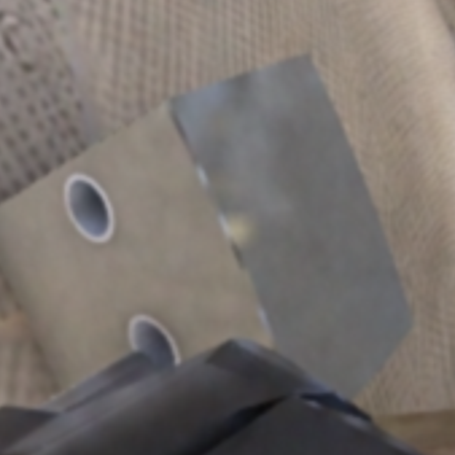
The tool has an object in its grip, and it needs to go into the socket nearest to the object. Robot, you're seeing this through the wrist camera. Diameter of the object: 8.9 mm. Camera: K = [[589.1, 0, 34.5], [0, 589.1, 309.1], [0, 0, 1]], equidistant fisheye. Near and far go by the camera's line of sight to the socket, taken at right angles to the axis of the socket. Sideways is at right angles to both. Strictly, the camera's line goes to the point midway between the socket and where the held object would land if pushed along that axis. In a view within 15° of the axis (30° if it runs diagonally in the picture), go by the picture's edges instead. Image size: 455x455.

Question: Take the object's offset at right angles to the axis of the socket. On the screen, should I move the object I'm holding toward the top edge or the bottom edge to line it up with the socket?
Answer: top
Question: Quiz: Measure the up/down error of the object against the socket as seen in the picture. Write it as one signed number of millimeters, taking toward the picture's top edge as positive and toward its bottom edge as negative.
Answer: -3 mm
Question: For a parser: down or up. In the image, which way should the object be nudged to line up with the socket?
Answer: up
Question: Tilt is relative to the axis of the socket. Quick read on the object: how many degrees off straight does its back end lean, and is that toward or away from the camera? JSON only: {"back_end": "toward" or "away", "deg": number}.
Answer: {"back_end": "away", "deg": 10}
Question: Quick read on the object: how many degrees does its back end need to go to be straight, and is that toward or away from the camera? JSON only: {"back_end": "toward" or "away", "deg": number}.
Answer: {"back_end": "toward", "deg": 10}
